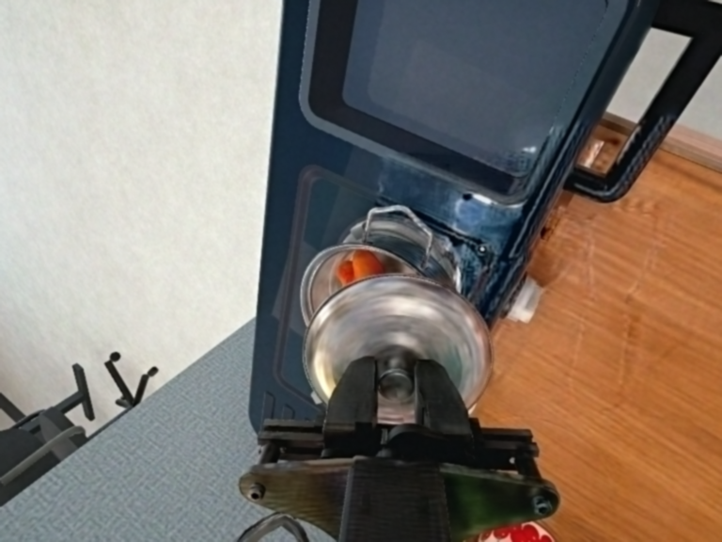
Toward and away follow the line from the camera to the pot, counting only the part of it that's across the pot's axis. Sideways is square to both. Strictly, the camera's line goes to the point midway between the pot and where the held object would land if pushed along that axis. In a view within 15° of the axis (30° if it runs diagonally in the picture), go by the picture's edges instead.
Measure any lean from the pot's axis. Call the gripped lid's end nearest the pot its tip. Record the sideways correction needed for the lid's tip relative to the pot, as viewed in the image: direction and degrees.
Right, 17°
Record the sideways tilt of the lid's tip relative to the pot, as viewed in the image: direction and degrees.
Left, 17°
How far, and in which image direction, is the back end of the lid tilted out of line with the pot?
17° to the right
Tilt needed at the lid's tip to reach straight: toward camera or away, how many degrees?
Toward, 19°
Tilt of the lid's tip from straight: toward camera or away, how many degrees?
Away, 19°
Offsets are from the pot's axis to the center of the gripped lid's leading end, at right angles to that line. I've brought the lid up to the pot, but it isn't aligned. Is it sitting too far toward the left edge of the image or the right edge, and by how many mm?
The right edge, 21.8 mm
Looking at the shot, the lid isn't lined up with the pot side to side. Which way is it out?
Right
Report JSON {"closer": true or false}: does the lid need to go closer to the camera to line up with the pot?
{"closer": false}
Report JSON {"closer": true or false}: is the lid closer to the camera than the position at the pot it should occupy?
{"closer": true}
